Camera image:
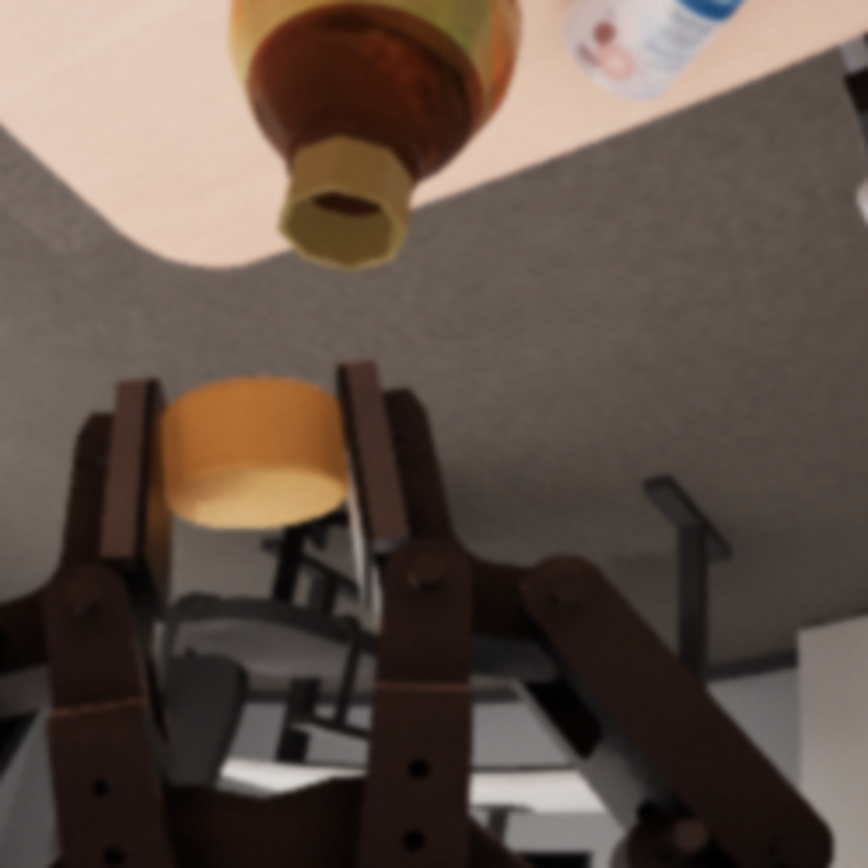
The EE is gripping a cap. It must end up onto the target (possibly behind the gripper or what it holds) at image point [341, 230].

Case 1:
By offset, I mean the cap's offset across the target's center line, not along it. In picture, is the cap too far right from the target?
No
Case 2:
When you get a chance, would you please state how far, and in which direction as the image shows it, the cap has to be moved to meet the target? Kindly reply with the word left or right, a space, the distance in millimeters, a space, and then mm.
right 9.2 mm
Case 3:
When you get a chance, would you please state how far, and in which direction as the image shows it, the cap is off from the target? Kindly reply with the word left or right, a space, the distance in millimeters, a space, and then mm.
left 9.2 mm
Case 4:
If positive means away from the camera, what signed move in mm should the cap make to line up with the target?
-5.4 mm
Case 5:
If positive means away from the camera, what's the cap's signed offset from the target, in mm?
+5.4 mm
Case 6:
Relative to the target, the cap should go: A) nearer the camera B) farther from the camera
A
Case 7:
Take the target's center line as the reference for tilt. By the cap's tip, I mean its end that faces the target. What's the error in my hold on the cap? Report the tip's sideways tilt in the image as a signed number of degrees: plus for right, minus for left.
-15.3°
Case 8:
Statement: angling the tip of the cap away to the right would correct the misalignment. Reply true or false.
true
